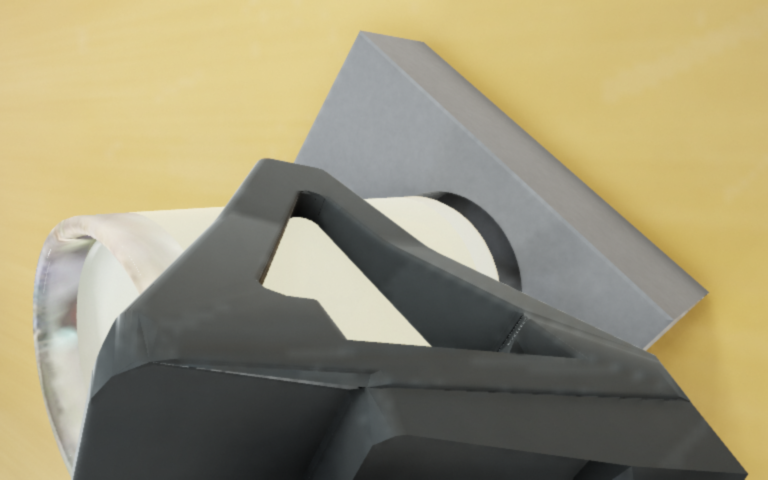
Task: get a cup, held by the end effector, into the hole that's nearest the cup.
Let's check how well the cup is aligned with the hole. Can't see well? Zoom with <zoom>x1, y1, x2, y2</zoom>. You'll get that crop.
<zoom>250, 100, 590, 440</zoom>
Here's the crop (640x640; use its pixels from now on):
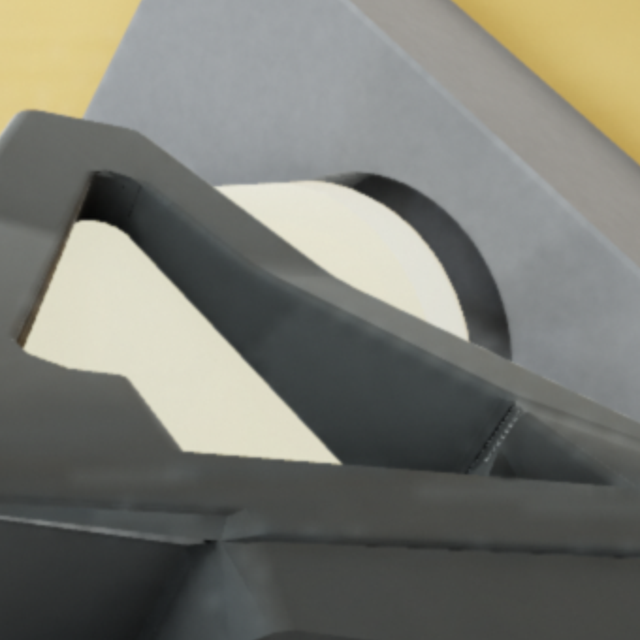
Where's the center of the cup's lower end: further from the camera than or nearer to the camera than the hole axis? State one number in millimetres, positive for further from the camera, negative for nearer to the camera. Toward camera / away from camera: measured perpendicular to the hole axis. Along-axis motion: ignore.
-2.8
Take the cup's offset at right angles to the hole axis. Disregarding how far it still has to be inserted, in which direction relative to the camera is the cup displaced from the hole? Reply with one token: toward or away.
toward
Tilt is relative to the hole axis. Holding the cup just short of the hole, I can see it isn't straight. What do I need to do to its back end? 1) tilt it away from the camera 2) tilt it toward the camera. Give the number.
2
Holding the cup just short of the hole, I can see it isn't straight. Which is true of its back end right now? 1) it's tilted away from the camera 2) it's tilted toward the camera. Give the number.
1
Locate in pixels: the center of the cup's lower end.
[332, 350]
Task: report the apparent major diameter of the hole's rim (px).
344 px
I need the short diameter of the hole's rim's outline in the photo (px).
275 px
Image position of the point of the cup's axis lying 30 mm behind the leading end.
[177, 397]
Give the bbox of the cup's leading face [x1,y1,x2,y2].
[212, 184, 476, 514]
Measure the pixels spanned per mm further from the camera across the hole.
5.5
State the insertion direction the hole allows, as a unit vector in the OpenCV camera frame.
[0.64, -0.13, 0.76]
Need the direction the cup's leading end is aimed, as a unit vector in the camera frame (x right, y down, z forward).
[0.67, -0.13, 0.73]
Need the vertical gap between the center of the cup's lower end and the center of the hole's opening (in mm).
9.8 mm
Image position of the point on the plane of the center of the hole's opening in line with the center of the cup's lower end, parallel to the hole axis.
[371, 338]
